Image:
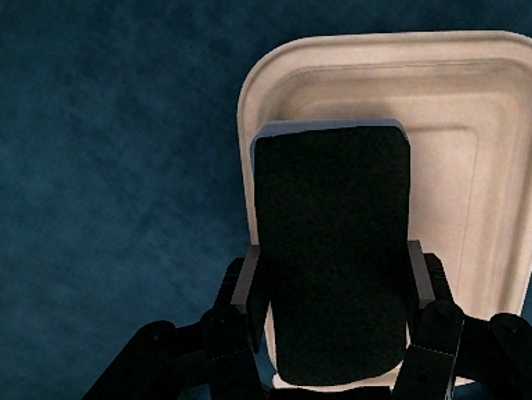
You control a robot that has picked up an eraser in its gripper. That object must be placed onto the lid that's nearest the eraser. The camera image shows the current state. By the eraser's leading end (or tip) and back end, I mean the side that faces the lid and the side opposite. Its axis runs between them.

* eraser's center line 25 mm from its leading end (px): (334, 280)
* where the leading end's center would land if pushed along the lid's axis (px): (335, 239)

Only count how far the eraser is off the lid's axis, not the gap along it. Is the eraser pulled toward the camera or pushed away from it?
pulled
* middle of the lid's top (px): (399, 256)
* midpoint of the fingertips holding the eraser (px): (335, 266)

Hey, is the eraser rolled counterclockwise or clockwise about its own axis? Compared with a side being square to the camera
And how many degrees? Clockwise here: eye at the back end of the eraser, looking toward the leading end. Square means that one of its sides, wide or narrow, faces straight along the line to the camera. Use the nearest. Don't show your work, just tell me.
counterclockwise, 4 degrees
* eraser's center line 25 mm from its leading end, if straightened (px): (338, 280)

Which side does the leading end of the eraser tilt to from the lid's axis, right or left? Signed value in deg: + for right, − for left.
3

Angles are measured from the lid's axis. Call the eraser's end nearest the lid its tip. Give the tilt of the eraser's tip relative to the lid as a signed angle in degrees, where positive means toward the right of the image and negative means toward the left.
+3°
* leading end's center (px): (335, 241)

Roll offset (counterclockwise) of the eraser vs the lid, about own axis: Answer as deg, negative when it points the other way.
1

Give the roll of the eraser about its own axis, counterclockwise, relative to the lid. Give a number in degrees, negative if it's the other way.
1

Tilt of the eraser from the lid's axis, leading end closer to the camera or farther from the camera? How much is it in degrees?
farther, 1 degree

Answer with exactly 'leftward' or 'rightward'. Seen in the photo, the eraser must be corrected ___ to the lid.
rightward

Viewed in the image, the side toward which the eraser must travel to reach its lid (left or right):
Right
